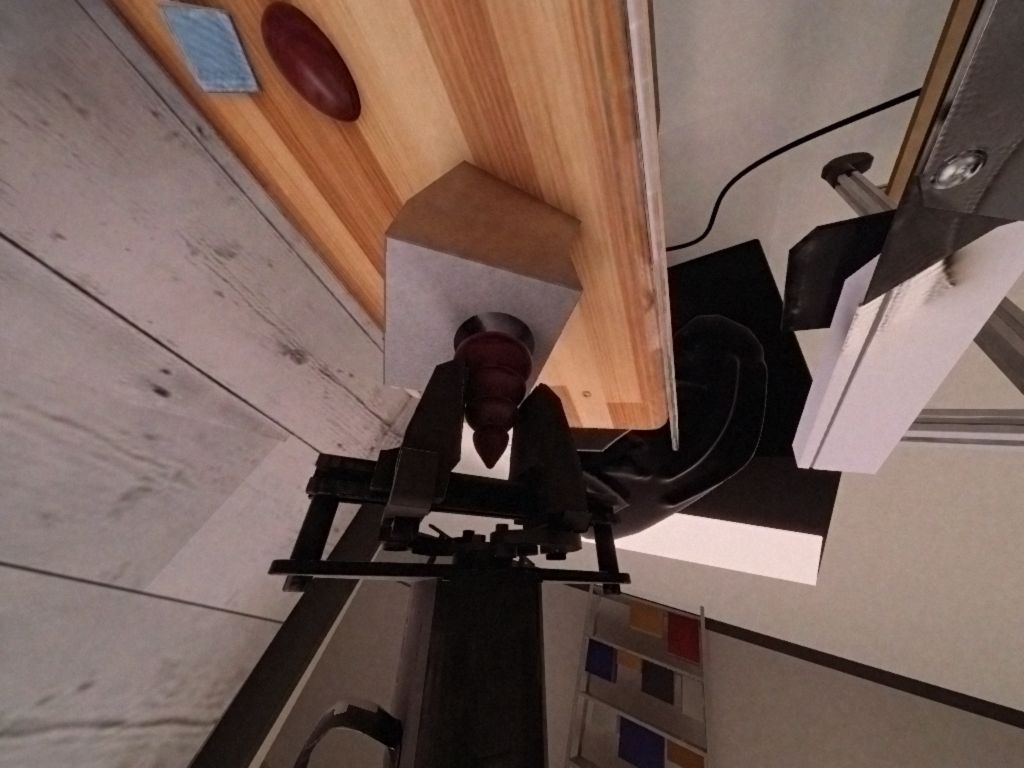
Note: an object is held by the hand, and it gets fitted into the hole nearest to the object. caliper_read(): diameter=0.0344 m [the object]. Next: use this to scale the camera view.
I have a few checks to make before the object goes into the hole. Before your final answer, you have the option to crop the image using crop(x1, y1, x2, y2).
crop(330, 250, 620, 540)
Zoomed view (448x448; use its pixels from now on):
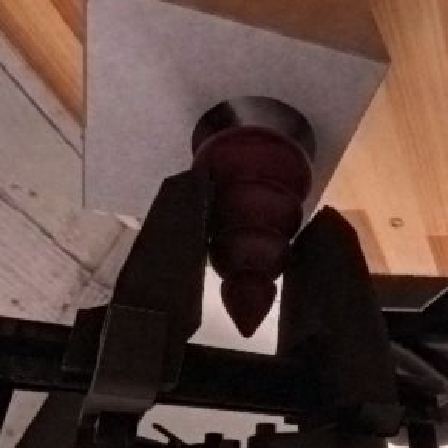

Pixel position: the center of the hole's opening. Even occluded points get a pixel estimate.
(254, 149)

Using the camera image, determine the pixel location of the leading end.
(252, 159)

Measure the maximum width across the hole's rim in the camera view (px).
125 px

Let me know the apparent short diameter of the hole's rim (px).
97 px

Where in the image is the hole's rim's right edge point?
(315, 151)

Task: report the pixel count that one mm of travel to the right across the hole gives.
3.4

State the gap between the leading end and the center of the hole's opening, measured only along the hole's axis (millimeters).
4.6 mm

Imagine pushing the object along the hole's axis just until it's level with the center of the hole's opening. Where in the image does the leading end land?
(252, 148)

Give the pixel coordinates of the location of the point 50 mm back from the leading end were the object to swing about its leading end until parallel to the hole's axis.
(249, 310)

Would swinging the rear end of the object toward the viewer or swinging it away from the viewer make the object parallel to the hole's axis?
toward

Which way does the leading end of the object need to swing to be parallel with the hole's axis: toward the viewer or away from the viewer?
away

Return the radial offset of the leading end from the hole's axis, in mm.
0.5 mm

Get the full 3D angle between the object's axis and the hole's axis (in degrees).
9°
